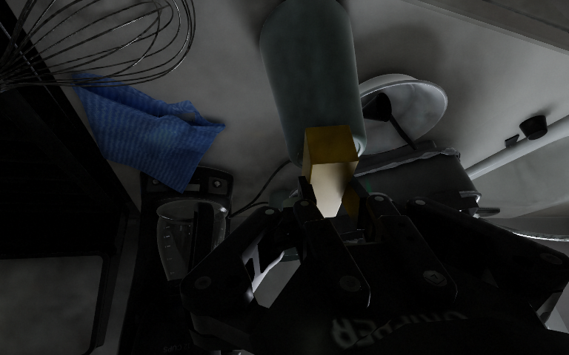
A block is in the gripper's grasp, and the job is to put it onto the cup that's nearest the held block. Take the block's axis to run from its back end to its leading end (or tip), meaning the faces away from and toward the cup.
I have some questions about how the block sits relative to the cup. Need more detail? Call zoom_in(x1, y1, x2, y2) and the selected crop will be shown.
zoom_in(250, 70, 400, 220)
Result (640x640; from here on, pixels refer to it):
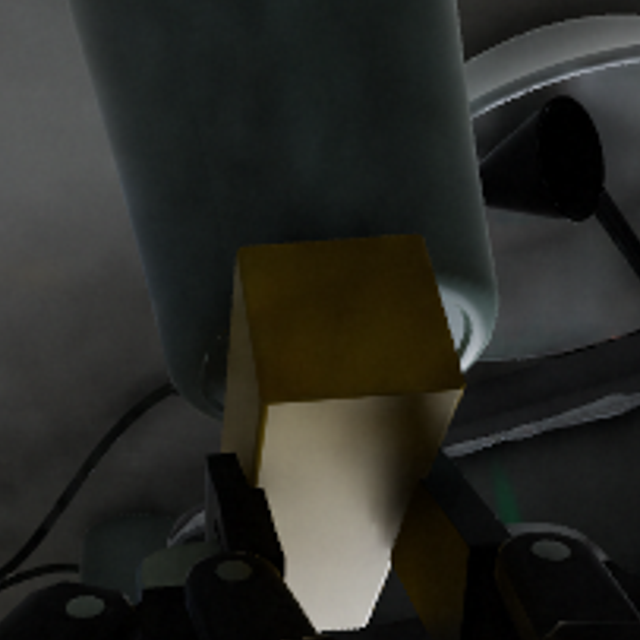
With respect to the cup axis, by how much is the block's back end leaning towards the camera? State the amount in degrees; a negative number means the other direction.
5
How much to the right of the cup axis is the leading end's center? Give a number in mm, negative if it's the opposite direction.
-7.0
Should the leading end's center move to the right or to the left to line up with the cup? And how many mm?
7.0 mm right
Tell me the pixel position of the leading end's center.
(299, 401)
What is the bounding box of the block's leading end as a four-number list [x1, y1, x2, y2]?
[214, 229, 424, 518]
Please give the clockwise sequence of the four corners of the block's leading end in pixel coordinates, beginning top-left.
(235, 243), (424, 229), (342, 507), (214, 518)
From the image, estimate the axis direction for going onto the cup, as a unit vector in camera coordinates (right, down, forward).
[-0.09, -0.89, 0.44]
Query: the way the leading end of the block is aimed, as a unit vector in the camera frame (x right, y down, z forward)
[-0.08, -0.85, 0.52]
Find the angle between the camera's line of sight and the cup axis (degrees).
60
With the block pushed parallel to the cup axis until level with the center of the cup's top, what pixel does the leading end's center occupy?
(293, 367)
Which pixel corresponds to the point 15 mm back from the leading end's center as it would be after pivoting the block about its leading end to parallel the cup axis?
(313, 479)
